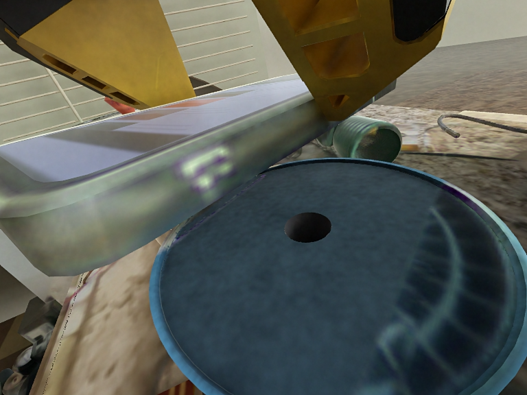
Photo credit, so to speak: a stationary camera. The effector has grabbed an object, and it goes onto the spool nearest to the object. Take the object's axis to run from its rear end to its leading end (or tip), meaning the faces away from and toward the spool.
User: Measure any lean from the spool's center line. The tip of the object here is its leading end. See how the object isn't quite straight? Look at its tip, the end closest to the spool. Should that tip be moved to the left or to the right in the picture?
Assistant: Right
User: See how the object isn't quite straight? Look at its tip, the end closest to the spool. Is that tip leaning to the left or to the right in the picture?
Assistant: Left
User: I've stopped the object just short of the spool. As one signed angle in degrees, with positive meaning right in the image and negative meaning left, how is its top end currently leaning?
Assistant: 3°
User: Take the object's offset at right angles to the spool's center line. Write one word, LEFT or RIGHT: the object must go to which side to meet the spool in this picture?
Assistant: RIGHT
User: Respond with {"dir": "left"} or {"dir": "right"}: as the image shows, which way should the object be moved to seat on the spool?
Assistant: {"dir": "right"}
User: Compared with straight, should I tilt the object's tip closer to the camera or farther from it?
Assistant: Farther from the camera.
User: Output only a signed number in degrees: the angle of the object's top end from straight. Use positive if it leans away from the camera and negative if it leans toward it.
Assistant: 3
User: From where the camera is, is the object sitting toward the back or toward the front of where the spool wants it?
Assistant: back
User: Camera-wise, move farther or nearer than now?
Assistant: Nearer
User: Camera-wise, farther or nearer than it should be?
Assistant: Farther
